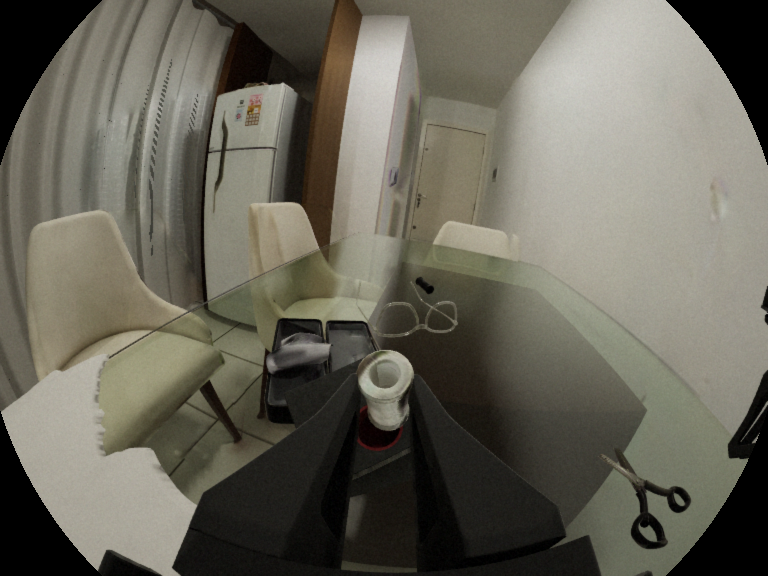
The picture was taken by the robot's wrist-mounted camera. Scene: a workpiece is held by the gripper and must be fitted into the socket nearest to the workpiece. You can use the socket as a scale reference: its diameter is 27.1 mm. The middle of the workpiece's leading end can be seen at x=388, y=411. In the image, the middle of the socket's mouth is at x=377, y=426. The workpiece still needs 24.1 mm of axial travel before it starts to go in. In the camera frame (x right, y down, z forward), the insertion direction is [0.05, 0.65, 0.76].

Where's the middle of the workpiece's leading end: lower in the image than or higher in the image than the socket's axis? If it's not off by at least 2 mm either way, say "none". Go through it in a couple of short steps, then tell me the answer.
Leading end at x=388, y=411, socket at x=377, y=426
Gap along the axis ≈ 24.1 mm
Pushed straight in, it lands at x=390, y=421
Its miss has a component of 4.4 px toward the top of the picture
Scale that way ≈ 1.56 px/mm
Offset = 4.4 / 1.56 = 2.8 mm
=> Higher
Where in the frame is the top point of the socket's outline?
x=377, y=405
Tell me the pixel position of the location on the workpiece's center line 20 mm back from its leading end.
x=386, y=399
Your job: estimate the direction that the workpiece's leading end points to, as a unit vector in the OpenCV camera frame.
[0.05, 0.66, 0.75]
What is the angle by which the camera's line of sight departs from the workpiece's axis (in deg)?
16
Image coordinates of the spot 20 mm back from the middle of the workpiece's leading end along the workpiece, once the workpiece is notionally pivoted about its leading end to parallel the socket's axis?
x=386, y=400
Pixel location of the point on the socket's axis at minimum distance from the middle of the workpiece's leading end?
x=373, y=416
